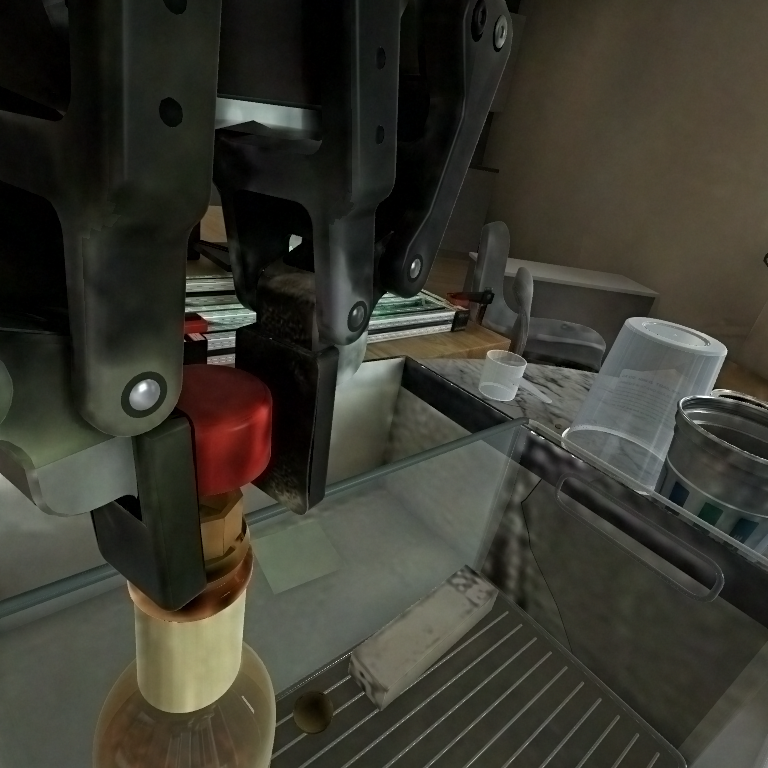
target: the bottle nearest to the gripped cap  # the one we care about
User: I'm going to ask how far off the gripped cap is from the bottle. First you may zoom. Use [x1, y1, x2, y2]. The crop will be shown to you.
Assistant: [50, 290, 300, 540]
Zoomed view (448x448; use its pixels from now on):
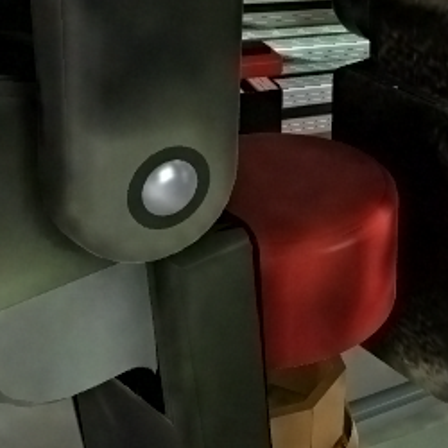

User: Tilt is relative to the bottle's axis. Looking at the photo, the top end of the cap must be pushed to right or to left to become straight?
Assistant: right

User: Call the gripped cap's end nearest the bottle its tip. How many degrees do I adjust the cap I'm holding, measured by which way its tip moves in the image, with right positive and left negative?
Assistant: -2°

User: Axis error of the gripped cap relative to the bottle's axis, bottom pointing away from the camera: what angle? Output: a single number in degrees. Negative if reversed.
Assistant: +1

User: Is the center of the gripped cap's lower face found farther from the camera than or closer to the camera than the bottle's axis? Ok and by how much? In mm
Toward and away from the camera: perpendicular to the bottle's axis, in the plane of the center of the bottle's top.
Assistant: 3.2 mm closer

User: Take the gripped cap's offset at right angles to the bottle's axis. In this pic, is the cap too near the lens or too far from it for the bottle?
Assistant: Too near
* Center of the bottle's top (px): (257, 364)
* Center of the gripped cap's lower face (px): (278, 293)
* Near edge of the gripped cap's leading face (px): (279, 371)
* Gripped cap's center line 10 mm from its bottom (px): (275, 214)
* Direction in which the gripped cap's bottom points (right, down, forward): [-0.14, 0.87, 0.47]
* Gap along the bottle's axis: 12.3 mm
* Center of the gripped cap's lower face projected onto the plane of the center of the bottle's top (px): (277, 382)
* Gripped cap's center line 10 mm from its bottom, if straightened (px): (279, 213)
